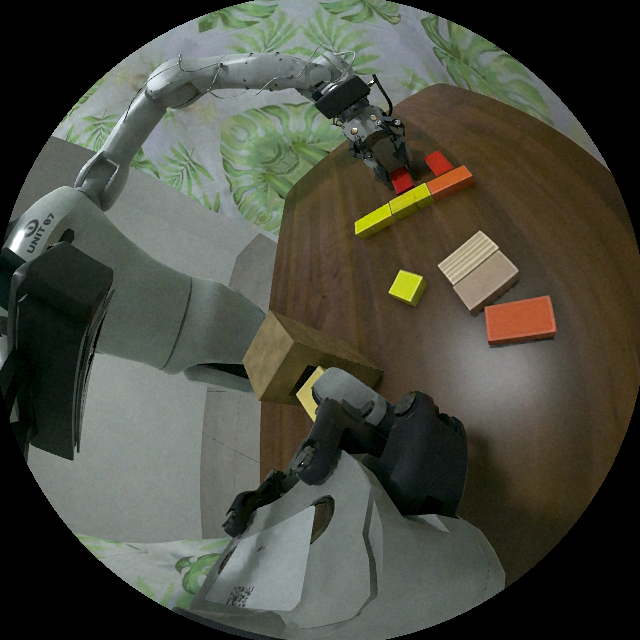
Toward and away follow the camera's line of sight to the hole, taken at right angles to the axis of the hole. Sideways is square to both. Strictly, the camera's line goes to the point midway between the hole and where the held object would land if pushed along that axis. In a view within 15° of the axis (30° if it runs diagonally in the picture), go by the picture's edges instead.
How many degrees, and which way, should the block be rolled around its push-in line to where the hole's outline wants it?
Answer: 8° counterclockwise.
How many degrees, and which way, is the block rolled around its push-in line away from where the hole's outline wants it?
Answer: 8° clockwise.
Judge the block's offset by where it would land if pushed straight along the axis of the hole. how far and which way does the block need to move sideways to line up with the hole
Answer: 4.6 mm left
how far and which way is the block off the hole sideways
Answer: 4.6 mm right
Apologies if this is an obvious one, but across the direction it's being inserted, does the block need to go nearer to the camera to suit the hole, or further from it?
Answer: nearer
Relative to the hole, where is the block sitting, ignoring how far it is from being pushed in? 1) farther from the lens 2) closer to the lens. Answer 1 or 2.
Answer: 1
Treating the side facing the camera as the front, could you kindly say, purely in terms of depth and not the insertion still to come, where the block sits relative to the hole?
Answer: Behind it
